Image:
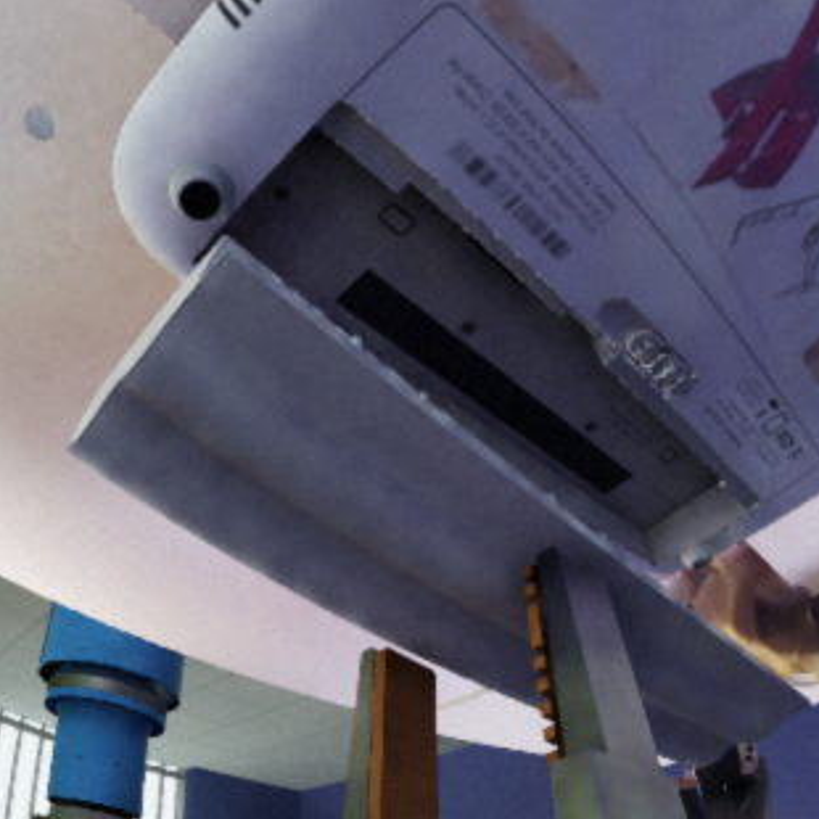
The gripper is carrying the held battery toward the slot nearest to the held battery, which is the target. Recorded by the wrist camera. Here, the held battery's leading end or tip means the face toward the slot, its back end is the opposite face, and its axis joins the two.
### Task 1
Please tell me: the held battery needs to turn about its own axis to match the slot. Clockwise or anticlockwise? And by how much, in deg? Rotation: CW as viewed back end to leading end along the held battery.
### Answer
Anticlockwise, 0.8 degrees
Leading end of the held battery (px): [542, 588]
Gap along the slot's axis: 51.2 mm
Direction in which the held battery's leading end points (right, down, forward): [-0.07, -0.57, 0.82]
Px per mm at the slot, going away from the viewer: 2.4
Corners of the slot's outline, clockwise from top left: [340, 95], [765, 502], [655, 565], [190, 261]
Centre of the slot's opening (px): [558, 415]
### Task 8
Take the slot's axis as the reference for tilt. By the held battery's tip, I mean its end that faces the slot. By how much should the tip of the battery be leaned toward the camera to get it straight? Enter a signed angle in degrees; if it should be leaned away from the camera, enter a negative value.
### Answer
7.7°
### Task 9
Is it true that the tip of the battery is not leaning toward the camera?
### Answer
Yes
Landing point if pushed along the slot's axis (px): [508, 426]
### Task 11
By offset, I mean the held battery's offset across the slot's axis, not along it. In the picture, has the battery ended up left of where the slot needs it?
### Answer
Yes
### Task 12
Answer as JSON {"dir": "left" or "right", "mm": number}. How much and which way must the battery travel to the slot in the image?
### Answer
{"dir": "right", "mm": 14.3}
